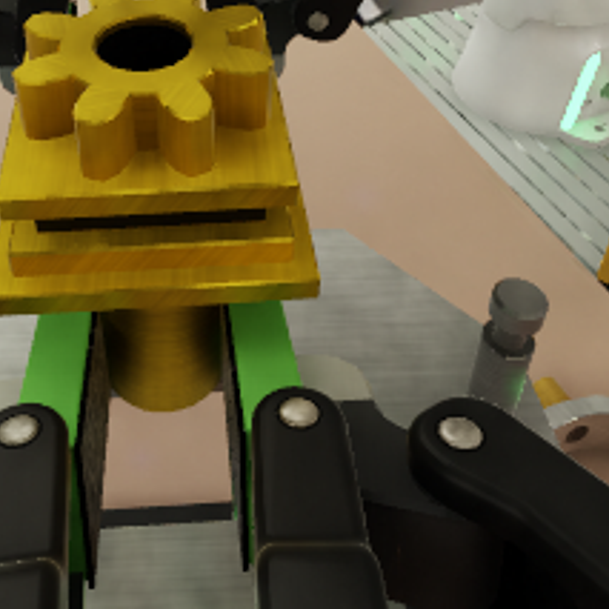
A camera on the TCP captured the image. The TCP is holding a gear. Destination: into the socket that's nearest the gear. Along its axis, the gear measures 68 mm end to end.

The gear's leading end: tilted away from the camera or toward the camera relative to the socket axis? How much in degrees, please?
away, 3°
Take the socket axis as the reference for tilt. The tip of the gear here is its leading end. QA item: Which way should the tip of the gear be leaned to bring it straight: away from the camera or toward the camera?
The tip should be leaned 3° toward the camera.
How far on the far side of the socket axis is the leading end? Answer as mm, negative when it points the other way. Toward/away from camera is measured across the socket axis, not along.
-6.6
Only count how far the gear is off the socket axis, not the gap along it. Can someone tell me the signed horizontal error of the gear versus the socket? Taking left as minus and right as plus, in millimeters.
+2.7 mm
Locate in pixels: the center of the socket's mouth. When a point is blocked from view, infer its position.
[157, 434]
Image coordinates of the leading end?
[165, 355]
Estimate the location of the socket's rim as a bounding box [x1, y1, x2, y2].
[60, 354, 253, 530]
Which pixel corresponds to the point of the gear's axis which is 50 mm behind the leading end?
[150, 145]
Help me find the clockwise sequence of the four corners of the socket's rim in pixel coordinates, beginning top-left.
[76, 363], [237, 354], [253, 518], [60, 530]
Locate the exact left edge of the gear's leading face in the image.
[103, 362]
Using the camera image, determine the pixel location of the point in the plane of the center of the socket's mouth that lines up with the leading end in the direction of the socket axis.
[173, 462]
